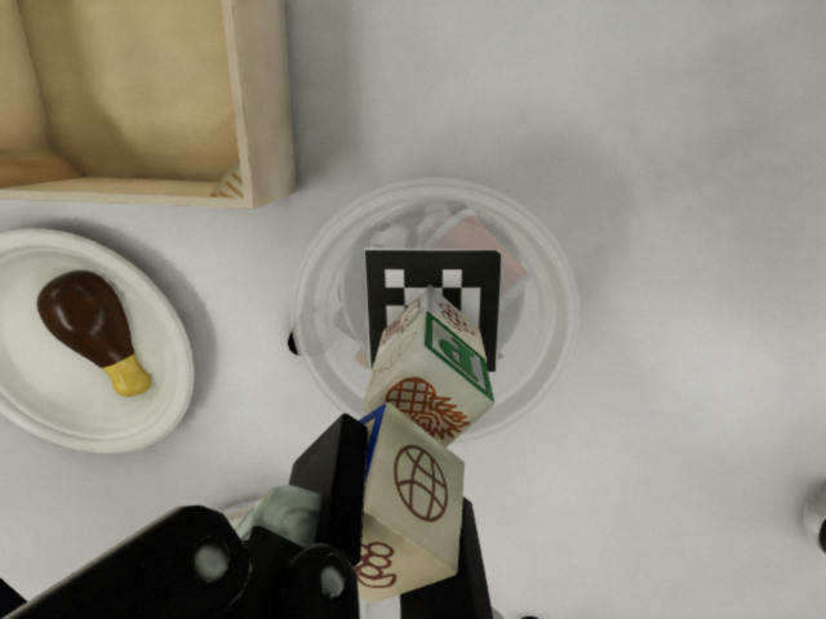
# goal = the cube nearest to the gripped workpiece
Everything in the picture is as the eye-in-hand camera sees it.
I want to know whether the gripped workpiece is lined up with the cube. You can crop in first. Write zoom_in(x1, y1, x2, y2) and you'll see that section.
zoom_in(240, 249, 610, 619)
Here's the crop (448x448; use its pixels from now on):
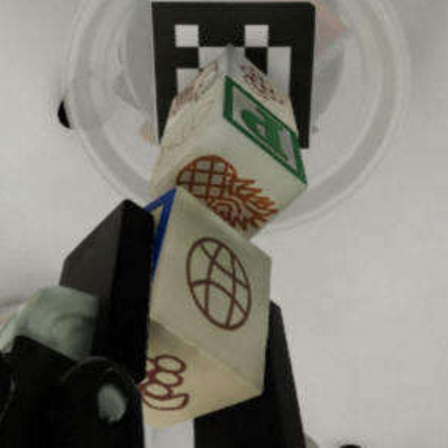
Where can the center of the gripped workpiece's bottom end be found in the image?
[181, 247]
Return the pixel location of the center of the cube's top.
[226, 190]
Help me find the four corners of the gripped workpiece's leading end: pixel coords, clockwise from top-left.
[93, 237], [178, 182], [274, 258], [184, 302]
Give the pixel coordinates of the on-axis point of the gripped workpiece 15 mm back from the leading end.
[168, 307]
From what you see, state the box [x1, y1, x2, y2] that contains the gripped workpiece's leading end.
[93, 182, 274, 302]
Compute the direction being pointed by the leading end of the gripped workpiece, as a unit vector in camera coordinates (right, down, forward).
[0.14, -0.56, 0.82]
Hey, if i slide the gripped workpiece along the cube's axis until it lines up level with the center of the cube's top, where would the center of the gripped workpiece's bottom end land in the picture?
[188, 204]
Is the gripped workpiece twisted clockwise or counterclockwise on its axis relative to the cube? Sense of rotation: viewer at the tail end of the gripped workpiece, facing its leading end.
Clockwise
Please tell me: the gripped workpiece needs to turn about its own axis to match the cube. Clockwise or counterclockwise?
Counterclockwise
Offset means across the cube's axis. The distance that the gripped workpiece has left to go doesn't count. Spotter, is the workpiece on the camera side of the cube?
No
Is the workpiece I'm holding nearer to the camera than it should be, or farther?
It's farther than it should be.
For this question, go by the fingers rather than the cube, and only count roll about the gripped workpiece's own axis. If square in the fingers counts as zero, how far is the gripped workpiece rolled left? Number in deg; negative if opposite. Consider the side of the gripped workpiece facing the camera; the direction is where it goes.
-3
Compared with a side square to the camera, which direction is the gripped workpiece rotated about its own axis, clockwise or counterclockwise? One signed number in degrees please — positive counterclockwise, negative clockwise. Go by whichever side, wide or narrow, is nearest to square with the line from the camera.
-35
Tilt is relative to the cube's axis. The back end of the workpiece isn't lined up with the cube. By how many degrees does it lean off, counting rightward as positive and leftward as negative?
-4°
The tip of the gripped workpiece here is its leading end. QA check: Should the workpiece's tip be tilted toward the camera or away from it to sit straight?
The tip should be tilted 14° away from the camera.
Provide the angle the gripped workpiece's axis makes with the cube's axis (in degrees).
14
